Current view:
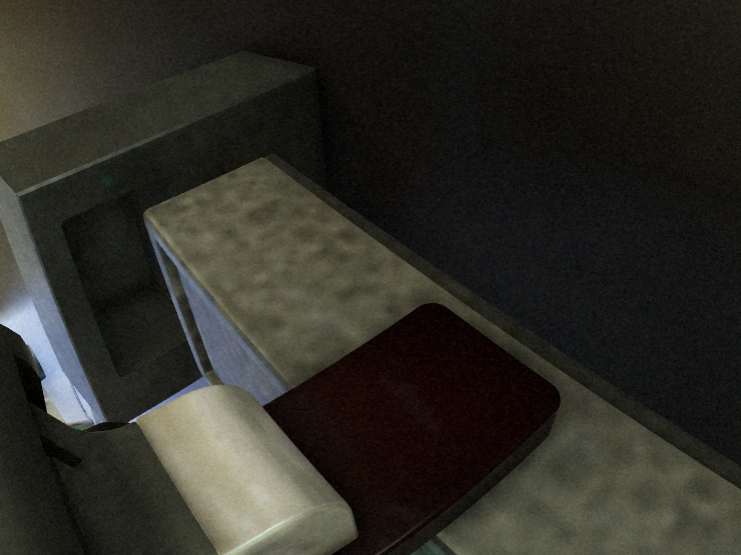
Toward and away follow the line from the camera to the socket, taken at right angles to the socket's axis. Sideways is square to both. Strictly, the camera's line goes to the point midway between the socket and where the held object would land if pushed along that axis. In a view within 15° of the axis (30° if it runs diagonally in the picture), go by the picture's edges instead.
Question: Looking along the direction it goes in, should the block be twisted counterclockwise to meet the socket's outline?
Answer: No.
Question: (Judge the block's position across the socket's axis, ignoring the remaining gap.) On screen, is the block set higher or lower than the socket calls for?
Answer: higher
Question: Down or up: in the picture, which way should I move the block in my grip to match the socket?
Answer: down
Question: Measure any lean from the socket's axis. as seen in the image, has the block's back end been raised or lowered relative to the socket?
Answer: it's been lowered.
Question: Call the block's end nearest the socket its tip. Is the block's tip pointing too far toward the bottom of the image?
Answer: No
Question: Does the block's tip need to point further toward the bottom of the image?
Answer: Yes
